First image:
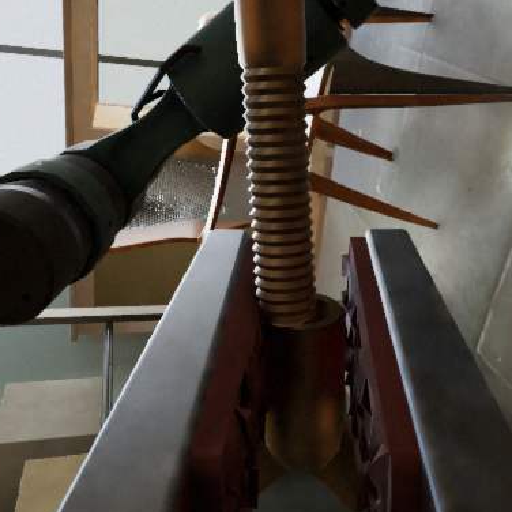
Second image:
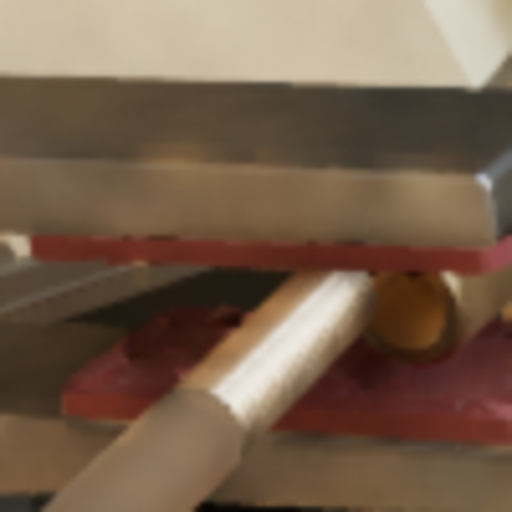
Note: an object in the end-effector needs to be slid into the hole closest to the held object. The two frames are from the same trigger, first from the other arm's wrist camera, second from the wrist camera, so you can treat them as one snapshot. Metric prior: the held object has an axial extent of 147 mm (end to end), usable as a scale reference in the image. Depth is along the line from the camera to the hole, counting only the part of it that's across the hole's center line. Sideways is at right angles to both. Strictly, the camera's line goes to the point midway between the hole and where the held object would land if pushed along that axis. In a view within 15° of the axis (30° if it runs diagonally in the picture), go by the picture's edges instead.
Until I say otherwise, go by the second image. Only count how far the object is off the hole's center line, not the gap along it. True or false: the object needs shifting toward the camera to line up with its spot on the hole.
True
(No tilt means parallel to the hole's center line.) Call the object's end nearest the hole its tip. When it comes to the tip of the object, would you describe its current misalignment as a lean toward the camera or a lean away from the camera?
Away
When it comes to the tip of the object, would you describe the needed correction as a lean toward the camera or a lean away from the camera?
Toward
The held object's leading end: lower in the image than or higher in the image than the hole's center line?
Higher
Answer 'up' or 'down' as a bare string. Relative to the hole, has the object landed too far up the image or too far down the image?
up
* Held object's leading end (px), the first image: (287, 319)
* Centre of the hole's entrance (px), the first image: (303, 309)
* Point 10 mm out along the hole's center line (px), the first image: (302, 226)
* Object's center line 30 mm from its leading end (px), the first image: (270, 18)
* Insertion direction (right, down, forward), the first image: [0.01, 0.93, 0.36]
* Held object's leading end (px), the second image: (339, 292)
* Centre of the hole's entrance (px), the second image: (403, 307)
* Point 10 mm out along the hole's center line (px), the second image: (337, 364)
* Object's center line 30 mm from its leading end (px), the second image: (172, 456)
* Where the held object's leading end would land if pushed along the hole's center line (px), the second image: (347, 285)
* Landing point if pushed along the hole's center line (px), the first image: (287, 329)
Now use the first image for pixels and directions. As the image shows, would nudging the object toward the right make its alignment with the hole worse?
No
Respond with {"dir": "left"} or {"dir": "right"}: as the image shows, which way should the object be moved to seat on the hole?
{"dir": "right"}
